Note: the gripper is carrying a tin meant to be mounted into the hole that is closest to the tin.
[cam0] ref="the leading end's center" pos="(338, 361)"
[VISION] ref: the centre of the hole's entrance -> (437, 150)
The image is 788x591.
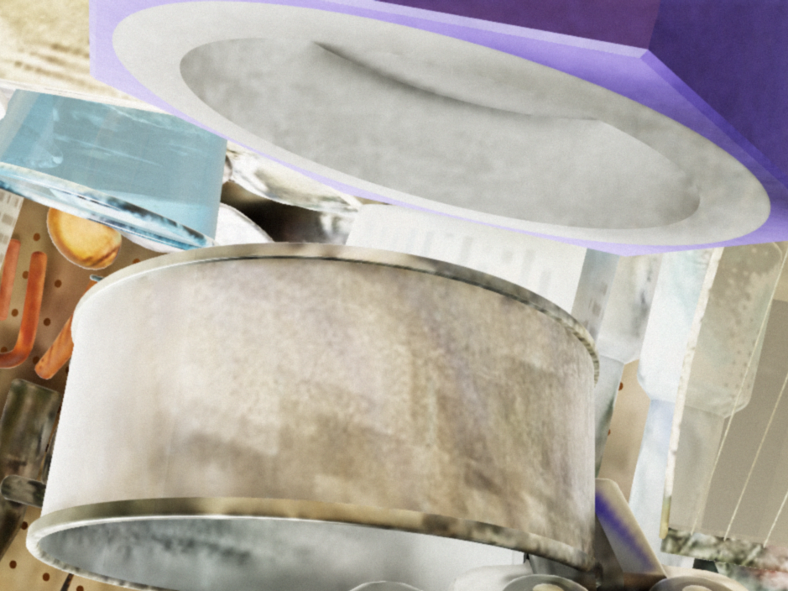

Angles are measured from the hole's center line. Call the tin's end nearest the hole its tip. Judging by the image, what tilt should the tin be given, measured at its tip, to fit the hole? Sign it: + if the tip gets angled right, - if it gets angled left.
10°

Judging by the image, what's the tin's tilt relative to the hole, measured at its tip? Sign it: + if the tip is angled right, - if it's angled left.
-10°

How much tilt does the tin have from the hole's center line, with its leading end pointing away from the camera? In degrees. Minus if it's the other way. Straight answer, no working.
20

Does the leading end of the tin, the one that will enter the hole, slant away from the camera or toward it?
away
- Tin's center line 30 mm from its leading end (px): (323, 541)
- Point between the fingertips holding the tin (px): (561, 529)
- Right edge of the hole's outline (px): (684, 219)
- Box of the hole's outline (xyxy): [181, 38, 698, 229]
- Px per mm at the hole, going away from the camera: 1.5
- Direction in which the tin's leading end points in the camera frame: [0.06, -0.94, 0.32]

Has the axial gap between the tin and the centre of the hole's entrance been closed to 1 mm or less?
No
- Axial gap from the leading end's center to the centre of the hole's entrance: 38 mm
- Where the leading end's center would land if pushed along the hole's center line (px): (397, 138)
